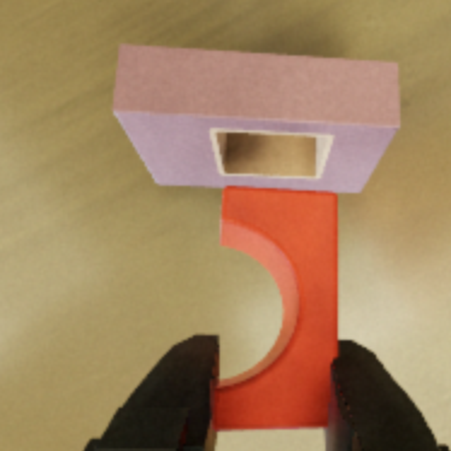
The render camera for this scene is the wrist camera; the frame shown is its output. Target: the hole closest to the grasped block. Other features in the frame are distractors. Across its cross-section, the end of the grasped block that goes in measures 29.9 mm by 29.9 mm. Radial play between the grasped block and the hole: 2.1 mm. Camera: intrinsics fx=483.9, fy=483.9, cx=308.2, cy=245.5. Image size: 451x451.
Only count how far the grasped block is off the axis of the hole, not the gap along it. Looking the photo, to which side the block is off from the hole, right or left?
Right
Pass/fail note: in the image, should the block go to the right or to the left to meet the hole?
To the left
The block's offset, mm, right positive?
1.6 mm
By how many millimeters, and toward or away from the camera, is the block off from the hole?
21.2 mm toward the camera.
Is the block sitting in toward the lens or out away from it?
in
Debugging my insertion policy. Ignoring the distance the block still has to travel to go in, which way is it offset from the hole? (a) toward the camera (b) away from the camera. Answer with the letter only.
a
